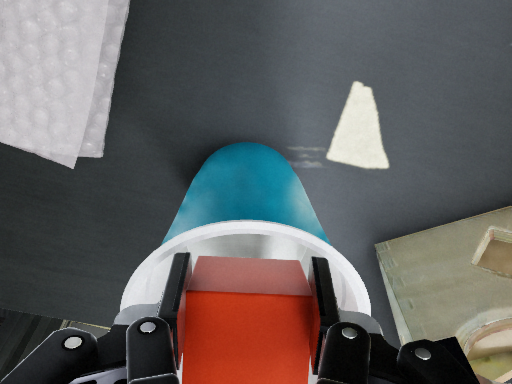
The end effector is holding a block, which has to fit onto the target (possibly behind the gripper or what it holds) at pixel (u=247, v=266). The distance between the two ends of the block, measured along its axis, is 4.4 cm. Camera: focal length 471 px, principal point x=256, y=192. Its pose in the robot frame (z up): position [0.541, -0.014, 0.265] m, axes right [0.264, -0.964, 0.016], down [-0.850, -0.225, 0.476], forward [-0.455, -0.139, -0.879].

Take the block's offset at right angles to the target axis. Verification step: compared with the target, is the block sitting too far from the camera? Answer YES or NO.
YES
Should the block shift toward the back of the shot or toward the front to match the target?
Toward the front
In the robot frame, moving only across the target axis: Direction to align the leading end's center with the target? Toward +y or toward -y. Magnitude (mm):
+y, 0.2 mm
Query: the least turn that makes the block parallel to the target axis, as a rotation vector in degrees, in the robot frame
[5, -20, 0]
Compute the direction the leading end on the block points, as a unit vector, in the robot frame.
[-0.33, -0.09, -0.94]
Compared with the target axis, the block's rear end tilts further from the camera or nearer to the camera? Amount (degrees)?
nearer, 20°
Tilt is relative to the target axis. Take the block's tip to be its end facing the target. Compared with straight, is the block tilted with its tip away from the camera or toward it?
It's tilted with its tip away from the camera.
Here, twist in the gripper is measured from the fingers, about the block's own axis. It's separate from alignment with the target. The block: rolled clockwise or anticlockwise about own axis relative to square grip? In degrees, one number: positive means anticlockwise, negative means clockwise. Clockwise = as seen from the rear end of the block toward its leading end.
0
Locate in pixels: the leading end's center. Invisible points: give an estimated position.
x=246, y=306
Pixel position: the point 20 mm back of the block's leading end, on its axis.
x=246, y=325
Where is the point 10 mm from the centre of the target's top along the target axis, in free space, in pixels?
x=247, y=279
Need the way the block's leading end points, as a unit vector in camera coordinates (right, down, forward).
[-0.02, -0.14, 0.99]
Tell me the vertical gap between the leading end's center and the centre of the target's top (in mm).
26.2 mm
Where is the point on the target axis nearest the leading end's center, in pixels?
x=247, y=303
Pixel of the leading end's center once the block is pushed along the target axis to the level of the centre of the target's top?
x=246, y=268
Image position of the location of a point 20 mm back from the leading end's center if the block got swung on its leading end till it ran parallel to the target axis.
x=246, y=340
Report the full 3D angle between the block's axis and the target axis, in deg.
20°
